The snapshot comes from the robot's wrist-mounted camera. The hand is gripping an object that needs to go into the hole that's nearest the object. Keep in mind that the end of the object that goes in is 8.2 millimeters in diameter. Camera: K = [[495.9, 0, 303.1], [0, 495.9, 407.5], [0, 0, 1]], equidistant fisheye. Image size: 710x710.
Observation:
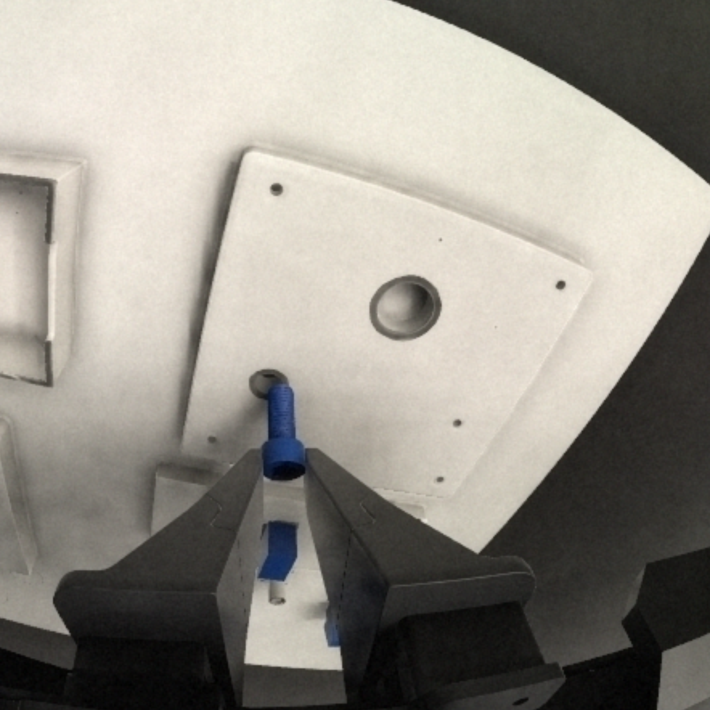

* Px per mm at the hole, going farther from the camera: 2.5
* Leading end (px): (280, 391)
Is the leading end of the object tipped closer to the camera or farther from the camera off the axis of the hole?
Closer
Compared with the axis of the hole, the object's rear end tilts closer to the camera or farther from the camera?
Farther
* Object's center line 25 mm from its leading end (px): (283, 462)
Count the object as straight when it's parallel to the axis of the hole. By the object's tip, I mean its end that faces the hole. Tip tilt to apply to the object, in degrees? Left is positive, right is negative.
-2°
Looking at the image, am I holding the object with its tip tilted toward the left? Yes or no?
Yes
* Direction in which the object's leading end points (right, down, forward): [-0.06, -0.82, 0.57]
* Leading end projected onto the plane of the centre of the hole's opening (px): (280, 385)
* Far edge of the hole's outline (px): (269, 395)
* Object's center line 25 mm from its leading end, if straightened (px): (280, 448)
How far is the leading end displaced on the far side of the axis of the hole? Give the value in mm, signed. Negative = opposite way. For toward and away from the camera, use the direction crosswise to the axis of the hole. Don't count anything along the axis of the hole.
0.0
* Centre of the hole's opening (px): (269, 384)
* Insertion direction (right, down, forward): [-0.04, -0.65, 0.76]
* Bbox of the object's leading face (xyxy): [267, 383, 293, 399]
